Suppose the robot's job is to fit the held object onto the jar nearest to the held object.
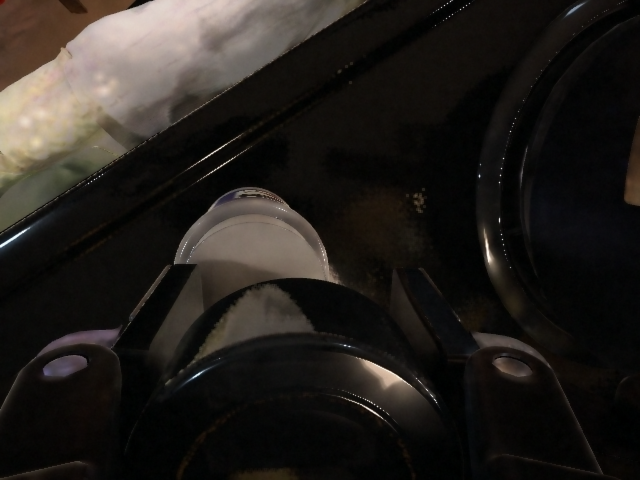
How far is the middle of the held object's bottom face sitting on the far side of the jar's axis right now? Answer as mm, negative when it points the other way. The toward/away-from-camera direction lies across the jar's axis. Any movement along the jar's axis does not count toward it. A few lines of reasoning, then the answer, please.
Leading end at (295, 397), jar at (254, 296)
Gap along the axis ≈ 37.0 mm
Pushed straight on, it lands at (279, 321)
Its miss has a component of 29.3 px away from the camera
Scale that way ≈ 3.64 px/mm
Offset = 29.3 / 3.64 = 8.0 mm
Final answer: 8.0

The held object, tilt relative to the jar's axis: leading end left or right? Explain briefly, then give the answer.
Leading end at (295, 397)
10 mm back along its center line: (296, 436)
If it were straight, that would be at (302, 432)
The difference has a component of 7.0 px left
At about 6.55 px/mm, that's 7.0 / 6.55 = 1.1 mm
Its rear end leans asin(1.1 / 10) = 6° that way, so its leading end points right
Final answer: Right

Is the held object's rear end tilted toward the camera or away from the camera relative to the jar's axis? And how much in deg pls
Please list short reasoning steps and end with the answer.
If it were straight, the held object would be seen about 31° from end-on
It's seen about 34° from end-on
Its rear end leans 34 - 31 = 3° away from the camera, so its leading end points toward the camera
Final answer: 3 degrees away

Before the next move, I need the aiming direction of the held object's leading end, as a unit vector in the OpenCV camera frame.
[-0.07, -0.23, 0.97]

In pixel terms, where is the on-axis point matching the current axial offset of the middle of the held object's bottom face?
(258, 361)
